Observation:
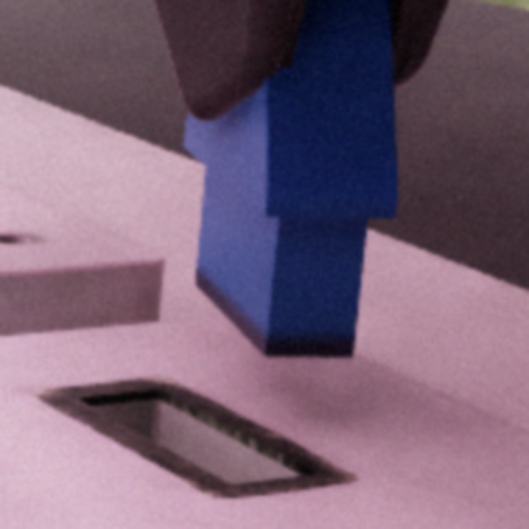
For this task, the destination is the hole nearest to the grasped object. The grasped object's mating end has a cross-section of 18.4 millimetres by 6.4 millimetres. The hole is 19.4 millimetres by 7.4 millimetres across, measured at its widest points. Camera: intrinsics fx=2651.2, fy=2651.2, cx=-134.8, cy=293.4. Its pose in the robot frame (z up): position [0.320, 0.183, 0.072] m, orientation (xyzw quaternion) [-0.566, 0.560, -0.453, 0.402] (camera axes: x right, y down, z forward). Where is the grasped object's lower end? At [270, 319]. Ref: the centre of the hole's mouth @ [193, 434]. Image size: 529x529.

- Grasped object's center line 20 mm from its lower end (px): [297, 49]
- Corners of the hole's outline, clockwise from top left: [74, 397], [159, 388], [320, 473], [230, 485]
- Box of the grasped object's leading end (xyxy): [194, 284, 353, 357]
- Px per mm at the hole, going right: 14.5
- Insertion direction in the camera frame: [-0.06, 0.96, 0.27]
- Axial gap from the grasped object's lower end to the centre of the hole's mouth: 6 mm
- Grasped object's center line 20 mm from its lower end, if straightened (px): [299, 49]
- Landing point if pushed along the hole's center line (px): [262, 392]
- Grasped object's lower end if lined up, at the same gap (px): [200, 357]

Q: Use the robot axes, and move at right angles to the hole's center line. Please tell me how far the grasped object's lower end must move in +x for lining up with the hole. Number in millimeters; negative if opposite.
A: -11

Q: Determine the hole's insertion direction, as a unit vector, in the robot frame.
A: [0.00, 0.00, -1.00]

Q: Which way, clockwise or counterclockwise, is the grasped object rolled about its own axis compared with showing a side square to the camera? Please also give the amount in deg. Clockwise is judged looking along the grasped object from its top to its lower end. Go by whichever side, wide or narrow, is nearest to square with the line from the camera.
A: Counterclockwise, 19 deg

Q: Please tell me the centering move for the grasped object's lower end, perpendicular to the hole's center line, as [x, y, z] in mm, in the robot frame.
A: [-10.6, 6.8, 0.0]

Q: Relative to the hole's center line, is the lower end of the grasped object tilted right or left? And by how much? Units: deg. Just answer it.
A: 0 deg

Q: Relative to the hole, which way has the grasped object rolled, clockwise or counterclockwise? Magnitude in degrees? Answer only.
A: Clockwise, 19 deg

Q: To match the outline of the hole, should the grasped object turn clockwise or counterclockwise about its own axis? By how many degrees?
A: Counterclockwise, 19 deg

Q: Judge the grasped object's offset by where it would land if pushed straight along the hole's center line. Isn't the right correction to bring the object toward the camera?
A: Yes
